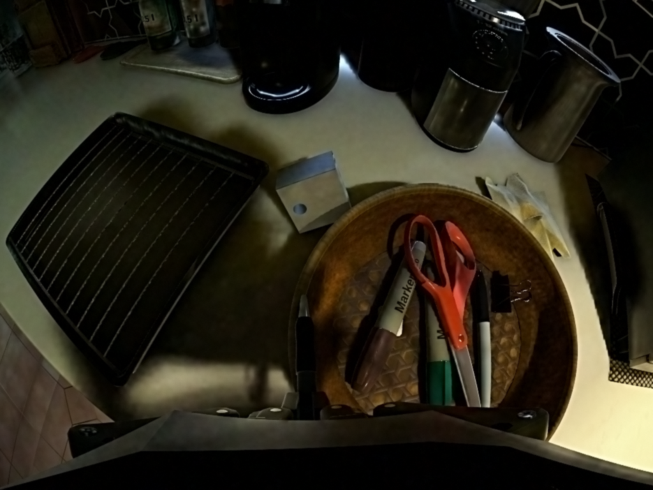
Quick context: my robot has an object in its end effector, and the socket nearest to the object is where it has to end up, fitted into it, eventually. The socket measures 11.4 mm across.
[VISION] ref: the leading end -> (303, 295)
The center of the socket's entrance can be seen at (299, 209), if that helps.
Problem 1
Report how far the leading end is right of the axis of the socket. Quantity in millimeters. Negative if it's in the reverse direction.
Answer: 0.4
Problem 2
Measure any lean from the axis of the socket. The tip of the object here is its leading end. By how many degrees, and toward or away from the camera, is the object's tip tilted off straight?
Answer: 5.9 degrees, toward the camera.
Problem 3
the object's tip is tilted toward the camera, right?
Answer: yes
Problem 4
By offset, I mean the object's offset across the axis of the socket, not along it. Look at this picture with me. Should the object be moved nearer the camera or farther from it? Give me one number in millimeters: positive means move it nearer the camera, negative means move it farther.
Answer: -7.2 mm
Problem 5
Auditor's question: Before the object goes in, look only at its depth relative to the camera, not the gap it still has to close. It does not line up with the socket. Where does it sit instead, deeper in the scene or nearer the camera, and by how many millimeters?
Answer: Nearer the camera, 7.2 mm
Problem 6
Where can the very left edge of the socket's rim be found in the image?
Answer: (293, 209)
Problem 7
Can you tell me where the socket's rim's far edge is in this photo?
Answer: (300, 214)
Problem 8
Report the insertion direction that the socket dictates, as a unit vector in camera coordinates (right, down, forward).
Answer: [-0.09, -0.69, 0.72]
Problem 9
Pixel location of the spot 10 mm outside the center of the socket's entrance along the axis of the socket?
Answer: (300, 216)
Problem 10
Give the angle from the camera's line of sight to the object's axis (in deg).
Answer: 59.3 degrees
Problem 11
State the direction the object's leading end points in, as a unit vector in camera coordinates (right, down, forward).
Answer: [-0.06, -0.76, 0.64]
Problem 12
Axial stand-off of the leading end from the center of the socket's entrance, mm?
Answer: 95.2 mm
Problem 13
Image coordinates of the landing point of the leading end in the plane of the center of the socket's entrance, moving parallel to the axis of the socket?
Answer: (300, 202)
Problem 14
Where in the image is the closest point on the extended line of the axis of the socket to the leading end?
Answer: (303, 302)
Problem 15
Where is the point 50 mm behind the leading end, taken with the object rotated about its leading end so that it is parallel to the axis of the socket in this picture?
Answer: (308, 373)
